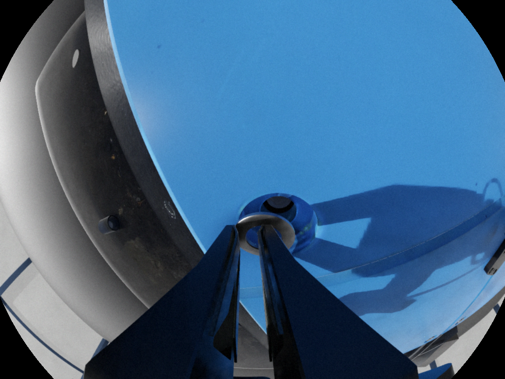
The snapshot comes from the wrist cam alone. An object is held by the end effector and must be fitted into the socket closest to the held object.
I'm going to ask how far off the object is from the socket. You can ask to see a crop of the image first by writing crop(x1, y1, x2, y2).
crop(200, 120, 370, 290)
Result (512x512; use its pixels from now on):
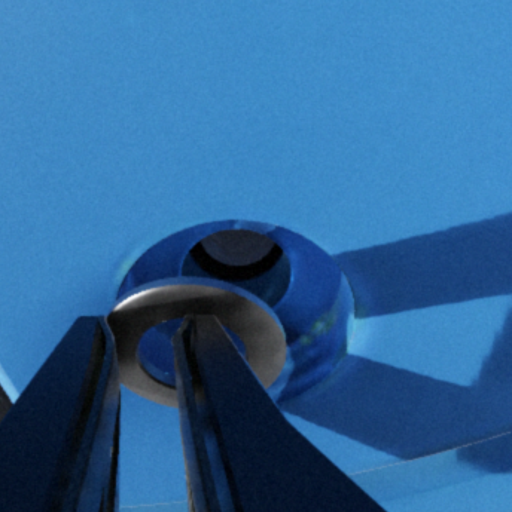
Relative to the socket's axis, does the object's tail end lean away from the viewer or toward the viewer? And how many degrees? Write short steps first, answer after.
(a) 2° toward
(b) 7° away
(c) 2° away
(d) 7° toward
If it were straight, the object would be seen about 40° from end-on
It's seen about 47° from end-on
Its tail end leans 47 - 40 = 7° away from the viewer, so its leading end points toward the viewer
Answer: b
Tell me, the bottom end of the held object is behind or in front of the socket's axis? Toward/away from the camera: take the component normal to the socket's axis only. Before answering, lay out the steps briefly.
Leading end at [192, 345], socket at [235, 328]
Gap along the axis ≈ 3.5 mm
Pushed straight in, it lands at [194, 331]
Its miss has a component of 5.8 px away from the viewer
Scale that way ≈ 4.69 px/mm
Offset = 5.8 / 4.69 = 1.2 mm
Answer: Behind
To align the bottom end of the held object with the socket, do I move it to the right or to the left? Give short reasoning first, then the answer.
Leading end at [192, 345], socket at [235, 328]
Gap along the axis ≈ 3.5 mm
Pushed straight in, it lands at [194, 331]
Its miss has a component of 40.7 px to the left
Scale that way ≈ 6.02 px/mm
Offset = 40.7 / 6.02 = 6.8 mm
Answer: Right
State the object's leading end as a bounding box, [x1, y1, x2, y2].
[101, 274, 285, 400]
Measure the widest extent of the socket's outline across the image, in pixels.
238 px
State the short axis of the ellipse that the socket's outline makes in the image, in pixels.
189 px
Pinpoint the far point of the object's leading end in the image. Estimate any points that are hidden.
[191, 400]
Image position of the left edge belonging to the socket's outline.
[115, 320]
